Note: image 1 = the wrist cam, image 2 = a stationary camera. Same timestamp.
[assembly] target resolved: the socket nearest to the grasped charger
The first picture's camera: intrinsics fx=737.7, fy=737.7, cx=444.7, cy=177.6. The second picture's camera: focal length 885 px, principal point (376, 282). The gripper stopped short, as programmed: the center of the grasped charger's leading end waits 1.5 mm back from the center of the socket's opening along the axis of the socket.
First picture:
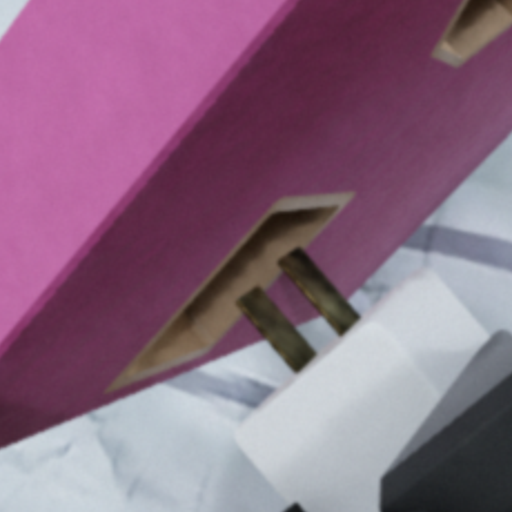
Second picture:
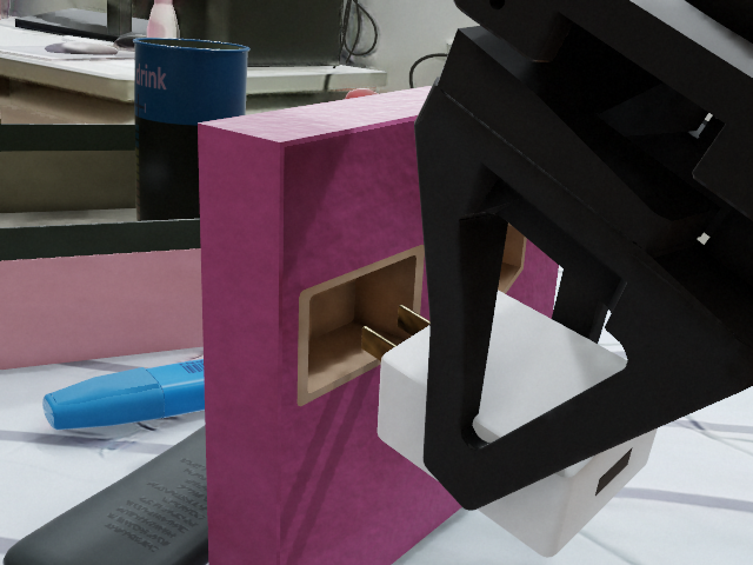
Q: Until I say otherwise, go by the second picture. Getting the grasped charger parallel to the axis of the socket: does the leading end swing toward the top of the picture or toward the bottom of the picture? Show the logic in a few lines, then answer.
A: Leading end at (381, 325)
50 mm back along its center line: (551, 432)
If it were straight, that would be at (568, 394)
The difference has a component of 42.1 px toward the bottom of the picture
At about 4.76 px/mm, that's 42.1 / 4.76 = 8.8 mm
Its tail end leans asin(8.8 / 50) = 10° that way, so its leading end points toward the top of the picture
Final answer: Down
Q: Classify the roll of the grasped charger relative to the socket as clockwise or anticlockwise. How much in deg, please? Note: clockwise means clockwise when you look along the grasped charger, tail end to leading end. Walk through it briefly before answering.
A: Across its leading end, its midline runs from (360, 338) to (401, 313)
Matched to the socket, that would run from (361, 333) to (400, 318)
So it's rolled about 11° anticlockwise
Final answer: Anticlockwise, 11 degrees
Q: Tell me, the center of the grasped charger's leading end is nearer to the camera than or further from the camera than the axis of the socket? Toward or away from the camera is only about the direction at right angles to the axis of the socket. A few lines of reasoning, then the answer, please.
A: The second picture: leading end at (381, 325), socket at (364, 321)
The first picture: leading end at (266, 273), socket at (237, 287)
Let g be the gap along the axis, d the offset away from the second picture's camera, and s the offset downward in the second picture
s ≈ -0.3 mm
In the second picture it looks 4.2 mm out along the axis: 0.83 g + 0.56 d = 4.2
In the first picture it looks 5.2 mm across the axis (right is positive): 1.0 d + 0.03 s = 5.2
Solving: g = 1.5 mm, d = 5.2 mm
Final answer: Further
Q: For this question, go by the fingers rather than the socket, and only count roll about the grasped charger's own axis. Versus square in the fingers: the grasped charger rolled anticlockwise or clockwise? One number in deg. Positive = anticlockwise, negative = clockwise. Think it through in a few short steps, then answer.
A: Across its leading end, its midline runs from (360, 338) to (401, 313)
Square in the fingers, that would run from (361, 331) to (399, 320)
So it's rolled about 16° anticlockwise
Final answer: 16
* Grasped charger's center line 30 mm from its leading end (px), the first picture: (378, 404)
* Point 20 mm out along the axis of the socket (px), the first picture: (310, 375)
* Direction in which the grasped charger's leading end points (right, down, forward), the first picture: [-0.66, -0.75, 0.03]
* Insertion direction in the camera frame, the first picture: [-0.67, -0.71, 0.20]
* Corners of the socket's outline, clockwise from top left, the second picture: (309, 296), (416, 254), (410, 341), (307, 395)
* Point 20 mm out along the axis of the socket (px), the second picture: (433, 346)
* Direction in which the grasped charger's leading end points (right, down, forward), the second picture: [-0.72, -0.42, 0.56]
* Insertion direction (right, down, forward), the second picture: [-0.78, -0.26, 0.56]
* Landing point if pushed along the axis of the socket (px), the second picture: (376, 324)
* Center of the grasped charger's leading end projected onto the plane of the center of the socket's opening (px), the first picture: (261, 267)
